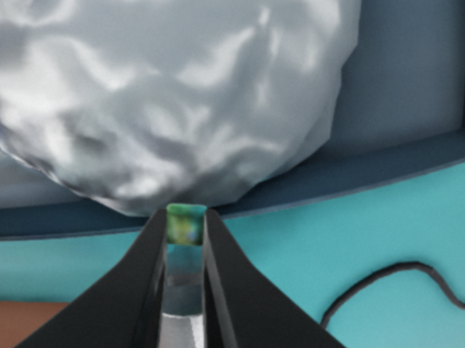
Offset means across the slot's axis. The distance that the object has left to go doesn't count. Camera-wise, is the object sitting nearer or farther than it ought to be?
nearer

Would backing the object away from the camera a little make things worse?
No

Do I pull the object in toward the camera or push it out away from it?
Push it out away from the camera, 4.1 mm.

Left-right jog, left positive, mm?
1.3 mm

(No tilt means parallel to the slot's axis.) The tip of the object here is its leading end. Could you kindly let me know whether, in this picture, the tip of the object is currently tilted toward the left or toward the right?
The tip is tilted toward the left.

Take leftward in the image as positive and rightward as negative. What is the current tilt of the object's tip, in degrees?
11.0°
